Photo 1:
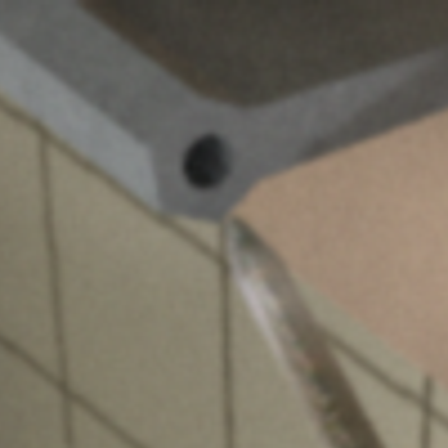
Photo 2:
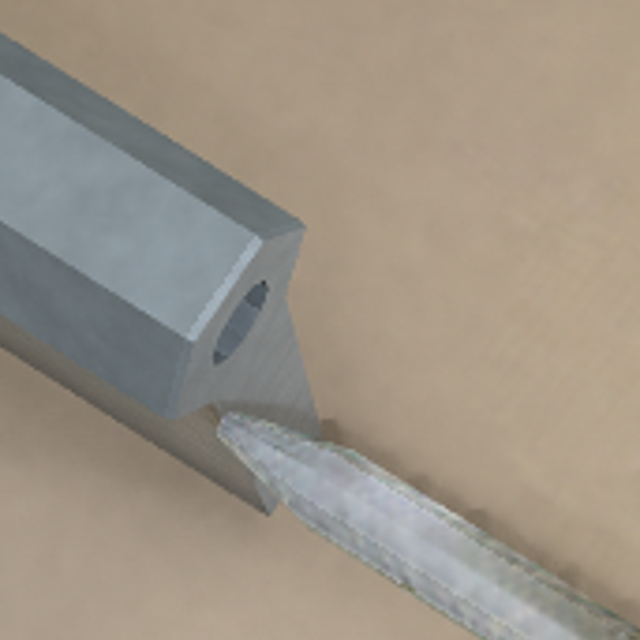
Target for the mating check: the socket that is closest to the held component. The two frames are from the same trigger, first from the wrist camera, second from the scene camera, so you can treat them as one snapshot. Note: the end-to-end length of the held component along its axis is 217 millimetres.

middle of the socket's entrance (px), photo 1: (208, 161)
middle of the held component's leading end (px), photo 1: (234, 224)
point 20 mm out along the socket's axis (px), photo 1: (329, 253)
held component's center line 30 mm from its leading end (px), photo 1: (329, 401)
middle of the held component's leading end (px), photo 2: (228, 425)
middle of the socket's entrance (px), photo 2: (240, 323)
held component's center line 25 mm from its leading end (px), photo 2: (536, 618)
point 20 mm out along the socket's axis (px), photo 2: (507, 491)
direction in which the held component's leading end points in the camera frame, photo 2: [-0.78, -0.50, 0.38]
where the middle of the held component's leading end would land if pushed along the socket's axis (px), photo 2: (187, 400)
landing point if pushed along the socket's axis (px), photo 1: (217, 210)

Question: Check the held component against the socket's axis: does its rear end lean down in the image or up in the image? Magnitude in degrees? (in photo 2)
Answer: up, 1°

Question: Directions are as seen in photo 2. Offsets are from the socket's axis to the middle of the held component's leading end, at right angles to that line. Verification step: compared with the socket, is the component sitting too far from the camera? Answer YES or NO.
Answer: NO

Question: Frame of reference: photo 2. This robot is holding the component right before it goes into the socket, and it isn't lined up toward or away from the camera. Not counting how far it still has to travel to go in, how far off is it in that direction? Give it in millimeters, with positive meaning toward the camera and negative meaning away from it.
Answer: +1.0 mm

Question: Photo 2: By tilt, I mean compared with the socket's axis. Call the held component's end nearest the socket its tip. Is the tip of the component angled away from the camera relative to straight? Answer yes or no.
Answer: yes

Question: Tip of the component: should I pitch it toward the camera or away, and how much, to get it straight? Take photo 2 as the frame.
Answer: Toward, 19°
